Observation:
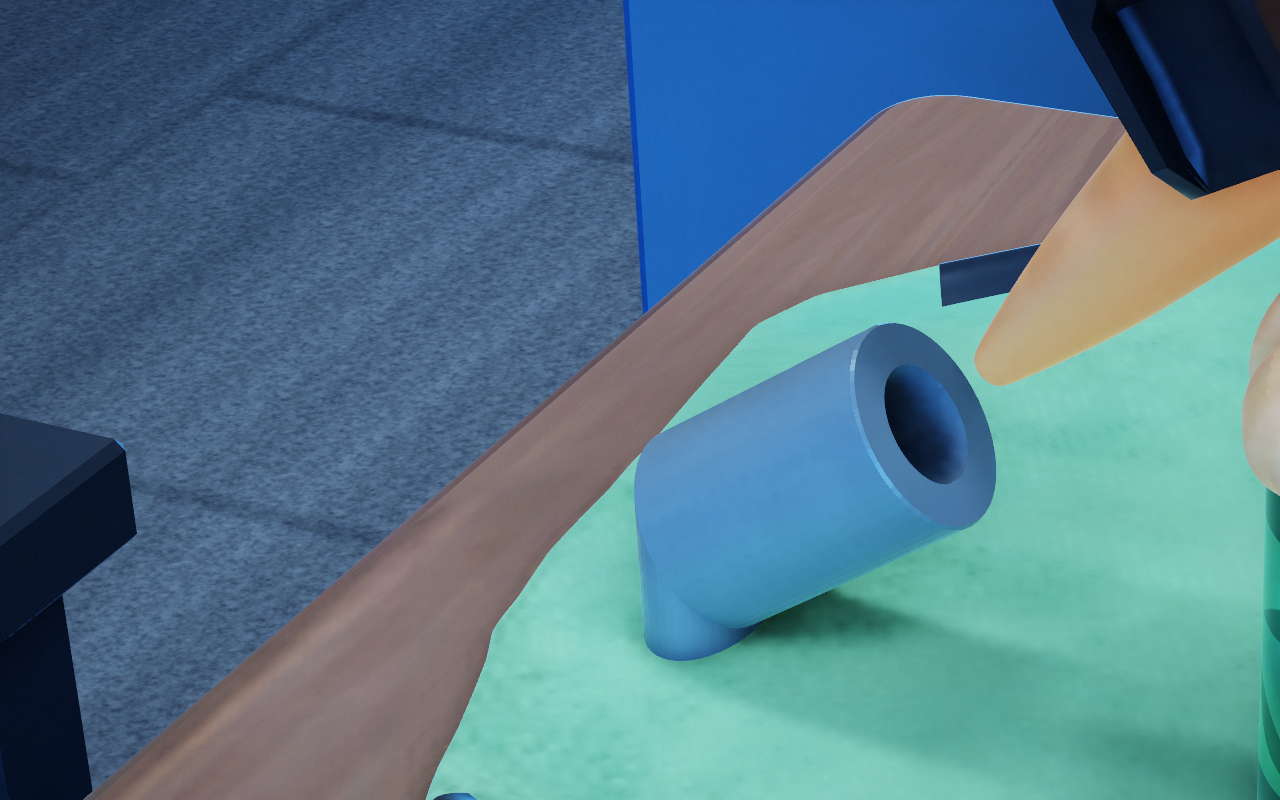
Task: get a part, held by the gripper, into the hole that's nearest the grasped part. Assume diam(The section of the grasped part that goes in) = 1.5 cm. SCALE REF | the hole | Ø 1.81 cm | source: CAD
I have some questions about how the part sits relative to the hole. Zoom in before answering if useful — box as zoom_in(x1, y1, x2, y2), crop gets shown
zoom_in(680, 140, 1280, 740)
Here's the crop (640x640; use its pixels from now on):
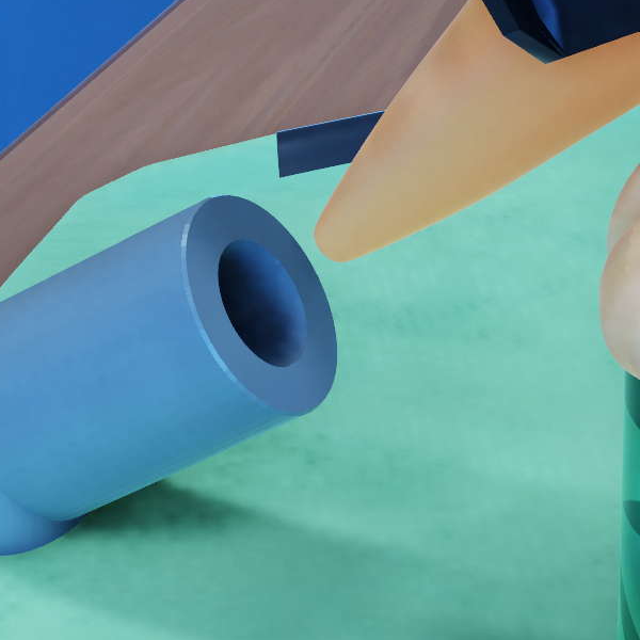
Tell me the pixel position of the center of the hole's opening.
[263, 303]
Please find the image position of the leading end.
[325, 248]
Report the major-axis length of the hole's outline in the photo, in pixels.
137
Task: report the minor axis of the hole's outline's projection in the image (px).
73
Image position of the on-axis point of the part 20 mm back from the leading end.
[427, 160]
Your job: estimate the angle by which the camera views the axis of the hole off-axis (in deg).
58
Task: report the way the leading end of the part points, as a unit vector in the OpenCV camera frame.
[-0.59, 0.55, 0.59]
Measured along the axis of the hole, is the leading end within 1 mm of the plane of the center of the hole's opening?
No
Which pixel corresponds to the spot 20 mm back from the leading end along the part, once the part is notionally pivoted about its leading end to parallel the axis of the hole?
[447, 190]
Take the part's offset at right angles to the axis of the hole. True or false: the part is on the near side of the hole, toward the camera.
False
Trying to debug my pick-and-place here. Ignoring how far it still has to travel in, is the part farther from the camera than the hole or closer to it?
Farther
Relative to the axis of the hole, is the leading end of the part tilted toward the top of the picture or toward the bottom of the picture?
Down
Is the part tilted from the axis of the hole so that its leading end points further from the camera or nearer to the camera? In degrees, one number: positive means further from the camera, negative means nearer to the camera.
1
